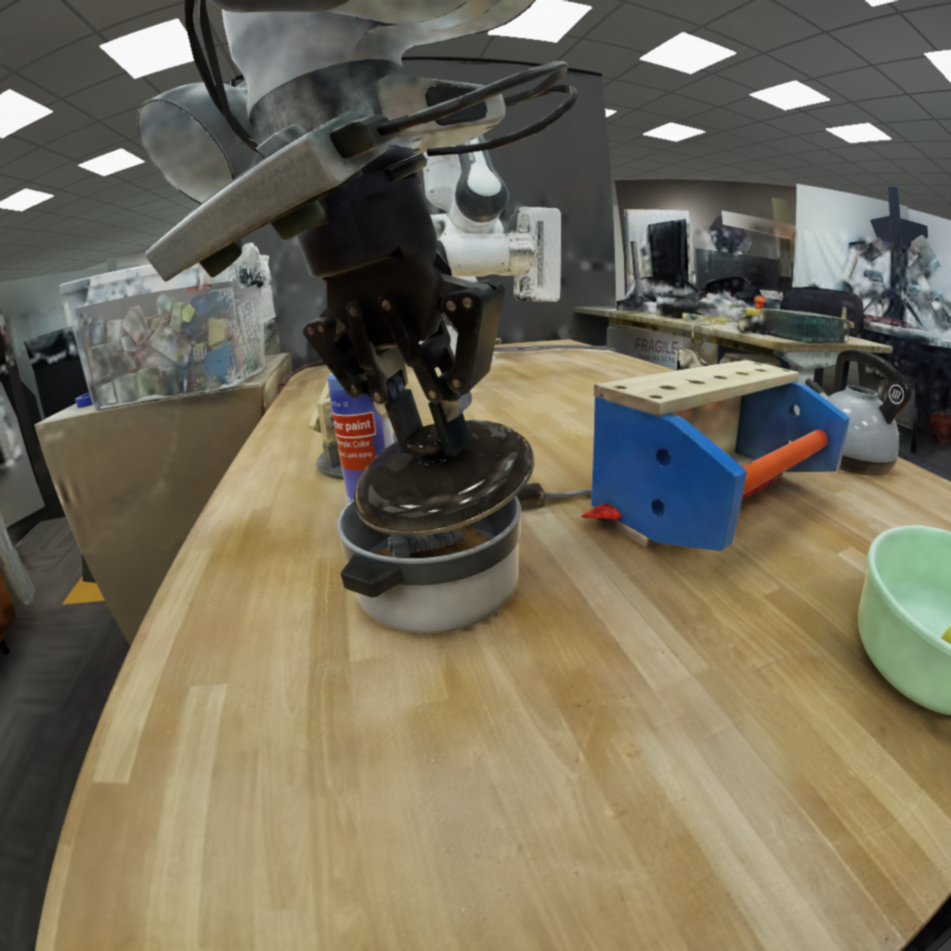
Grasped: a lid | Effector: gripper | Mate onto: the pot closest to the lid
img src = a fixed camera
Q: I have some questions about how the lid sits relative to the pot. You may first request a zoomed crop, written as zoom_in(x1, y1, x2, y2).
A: zoom_in(290, 340, 630, 680)
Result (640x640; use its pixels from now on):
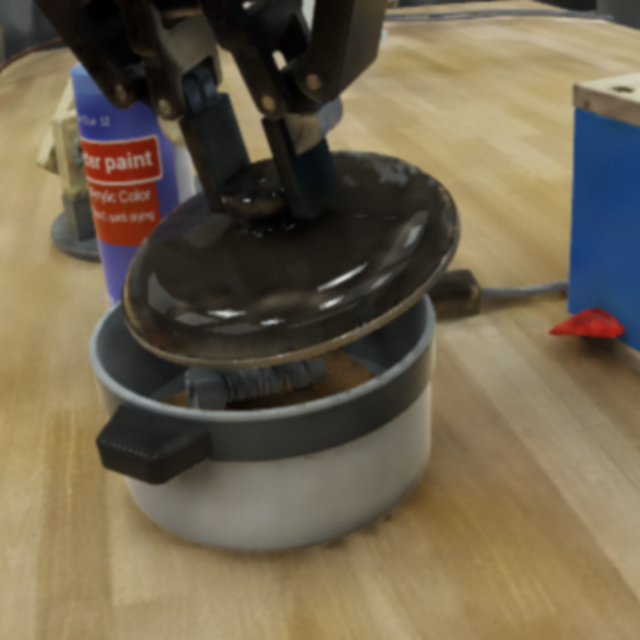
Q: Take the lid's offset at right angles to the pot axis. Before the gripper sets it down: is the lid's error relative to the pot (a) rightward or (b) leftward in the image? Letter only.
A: a
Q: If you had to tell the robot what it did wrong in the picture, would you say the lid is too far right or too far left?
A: I'd say it's too far right.
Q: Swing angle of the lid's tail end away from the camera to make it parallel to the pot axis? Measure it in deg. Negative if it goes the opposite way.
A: 7
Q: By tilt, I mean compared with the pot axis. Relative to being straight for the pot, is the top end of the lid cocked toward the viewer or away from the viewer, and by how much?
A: Toward the viewer, 7°
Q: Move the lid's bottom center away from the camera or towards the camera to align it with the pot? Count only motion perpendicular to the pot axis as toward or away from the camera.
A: Towards
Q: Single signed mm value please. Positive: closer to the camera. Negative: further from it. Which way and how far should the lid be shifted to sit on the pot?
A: 6.5
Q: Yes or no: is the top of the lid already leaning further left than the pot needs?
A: yes
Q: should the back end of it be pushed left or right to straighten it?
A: right
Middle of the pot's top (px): (260, 318)
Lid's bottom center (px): (288, 255)
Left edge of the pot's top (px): (89, 336)
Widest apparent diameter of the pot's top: 348 px
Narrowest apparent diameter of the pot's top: 160 px
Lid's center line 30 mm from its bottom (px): (264, 183)
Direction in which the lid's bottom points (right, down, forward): [0.24, 0.82, 0.52]
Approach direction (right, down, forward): [0.06, 0.92, 0.40]
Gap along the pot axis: 20.5 mm
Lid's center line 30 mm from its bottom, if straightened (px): (280, 175)
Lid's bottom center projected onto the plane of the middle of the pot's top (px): (293, 306)
